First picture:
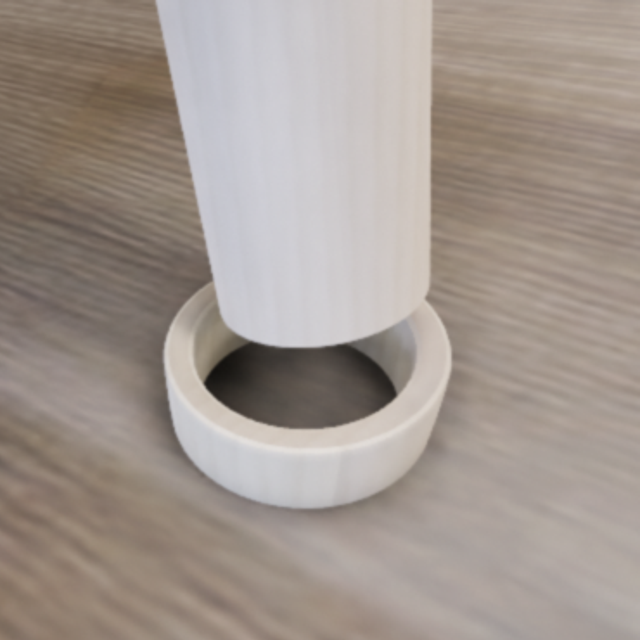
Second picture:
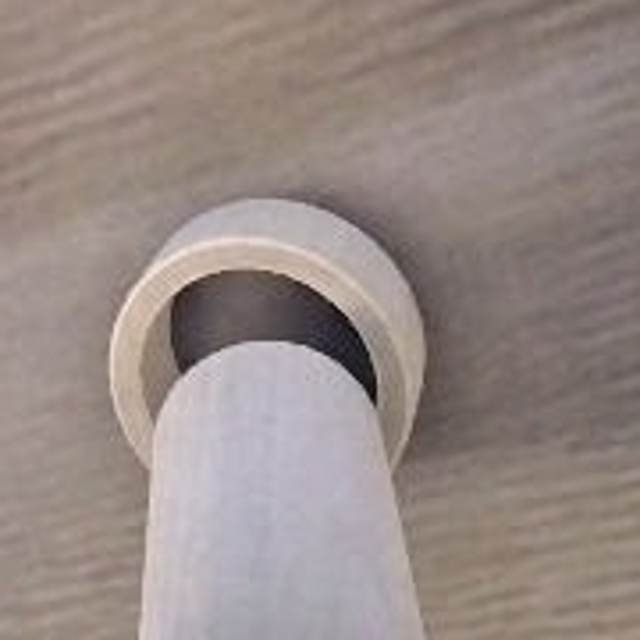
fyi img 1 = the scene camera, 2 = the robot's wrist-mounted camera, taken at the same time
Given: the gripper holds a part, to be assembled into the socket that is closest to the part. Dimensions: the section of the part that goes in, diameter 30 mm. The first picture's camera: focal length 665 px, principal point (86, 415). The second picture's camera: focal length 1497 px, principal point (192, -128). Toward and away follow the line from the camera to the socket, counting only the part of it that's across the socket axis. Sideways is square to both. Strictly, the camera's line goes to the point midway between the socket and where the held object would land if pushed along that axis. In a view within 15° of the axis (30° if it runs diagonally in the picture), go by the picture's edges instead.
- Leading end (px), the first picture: (318, 290)
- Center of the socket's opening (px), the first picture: (299, 341)
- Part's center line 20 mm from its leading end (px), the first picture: (306, 162)
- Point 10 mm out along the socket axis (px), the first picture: (303, 292)
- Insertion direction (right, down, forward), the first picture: [0.19, 0.62, 0.76]
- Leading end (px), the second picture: (267, 447)
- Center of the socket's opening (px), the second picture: (255, 386)
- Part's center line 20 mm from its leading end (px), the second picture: (273, 538)
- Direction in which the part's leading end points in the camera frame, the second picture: [0.02, -0.16, 0.99]
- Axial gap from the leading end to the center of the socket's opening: 5.3 mm
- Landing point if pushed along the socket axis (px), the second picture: (276, 427)
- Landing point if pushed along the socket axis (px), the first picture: (316, 316)

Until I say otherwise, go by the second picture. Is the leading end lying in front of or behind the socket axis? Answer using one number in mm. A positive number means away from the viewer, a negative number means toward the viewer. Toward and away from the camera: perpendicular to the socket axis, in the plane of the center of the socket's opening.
4.0

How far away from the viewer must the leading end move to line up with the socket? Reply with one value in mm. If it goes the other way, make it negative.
-4.0

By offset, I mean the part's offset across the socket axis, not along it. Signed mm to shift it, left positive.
4.7 mm
